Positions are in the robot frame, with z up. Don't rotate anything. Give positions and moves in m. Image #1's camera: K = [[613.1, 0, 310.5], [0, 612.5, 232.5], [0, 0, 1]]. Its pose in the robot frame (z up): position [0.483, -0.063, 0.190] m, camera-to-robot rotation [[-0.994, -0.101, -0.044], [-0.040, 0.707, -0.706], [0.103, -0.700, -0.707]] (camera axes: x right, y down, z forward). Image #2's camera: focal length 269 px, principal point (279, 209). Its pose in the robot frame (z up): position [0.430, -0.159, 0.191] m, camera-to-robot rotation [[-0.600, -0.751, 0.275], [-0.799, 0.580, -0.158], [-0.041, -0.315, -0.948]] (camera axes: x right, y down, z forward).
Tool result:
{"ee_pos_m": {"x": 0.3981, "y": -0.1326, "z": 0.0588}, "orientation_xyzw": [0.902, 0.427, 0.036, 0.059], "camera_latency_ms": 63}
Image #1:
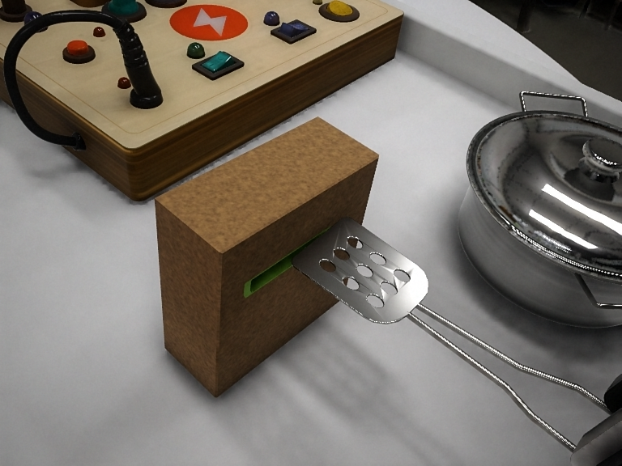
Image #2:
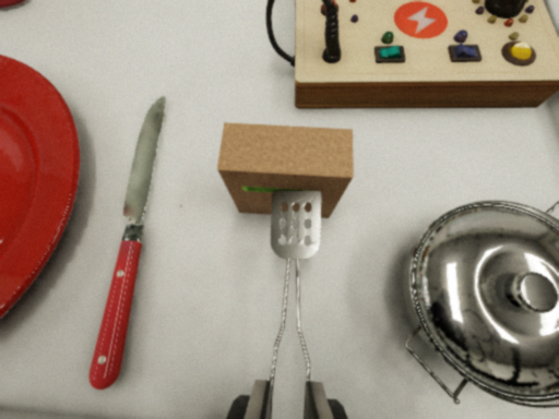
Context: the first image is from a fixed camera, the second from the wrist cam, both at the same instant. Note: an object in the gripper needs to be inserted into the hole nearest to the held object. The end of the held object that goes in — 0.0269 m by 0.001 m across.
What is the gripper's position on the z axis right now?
0.0588 m

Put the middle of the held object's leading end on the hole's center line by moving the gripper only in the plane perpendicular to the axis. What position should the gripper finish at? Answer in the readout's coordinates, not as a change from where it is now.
{"x": 0.4059, "y": -0.1236, "z": 0.0565}

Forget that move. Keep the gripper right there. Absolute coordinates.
{"x": 0.3981, "y": -0.1326, "z": 0.0588}
